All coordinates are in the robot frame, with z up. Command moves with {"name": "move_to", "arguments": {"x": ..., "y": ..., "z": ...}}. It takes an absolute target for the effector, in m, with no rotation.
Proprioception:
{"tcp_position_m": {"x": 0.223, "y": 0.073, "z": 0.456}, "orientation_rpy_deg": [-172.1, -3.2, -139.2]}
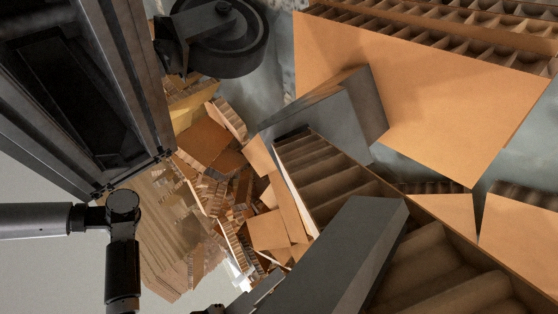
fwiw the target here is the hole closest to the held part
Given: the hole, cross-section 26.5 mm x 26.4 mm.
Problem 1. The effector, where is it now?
{"x": 0.223, "y": 0.073, "z": 0.456}
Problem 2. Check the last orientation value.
[-172.1, -3.2, -139.2]
